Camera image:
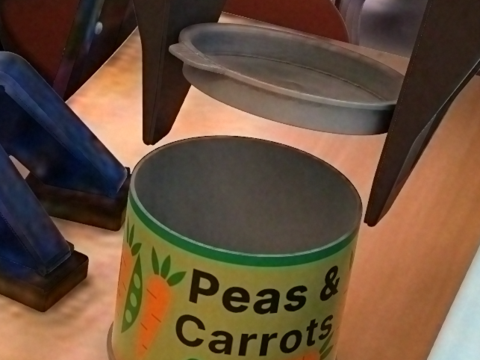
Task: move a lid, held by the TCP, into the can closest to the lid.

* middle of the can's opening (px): [246, 192]
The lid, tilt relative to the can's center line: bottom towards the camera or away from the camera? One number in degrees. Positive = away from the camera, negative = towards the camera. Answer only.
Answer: -13
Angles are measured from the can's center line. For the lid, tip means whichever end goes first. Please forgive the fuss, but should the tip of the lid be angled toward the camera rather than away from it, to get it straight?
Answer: No
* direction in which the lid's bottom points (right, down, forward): [-0.23, 0.93, 0.29]
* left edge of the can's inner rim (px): [135, 175]
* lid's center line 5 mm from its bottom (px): [294, 78]
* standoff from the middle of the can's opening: 27.0 mm
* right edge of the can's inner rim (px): [358, 210]
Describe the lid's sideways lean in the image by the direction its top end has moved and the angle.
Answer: Right, 5°
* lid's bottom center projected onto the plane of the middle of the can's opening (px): [276, 183]
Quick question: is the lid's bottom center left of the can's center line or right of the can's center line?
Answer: right
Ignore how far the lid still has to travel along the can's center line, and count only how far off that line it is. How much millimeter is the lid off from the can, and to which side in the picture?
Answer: 7.6 mm to the right
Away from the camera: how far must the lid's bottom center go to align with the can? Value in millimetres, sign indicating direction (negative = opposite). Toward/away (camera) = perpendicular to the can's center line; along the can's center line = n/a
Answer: -7.8
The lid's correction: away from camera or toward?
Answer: Toward the camera.
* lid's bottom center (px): [290, 96]
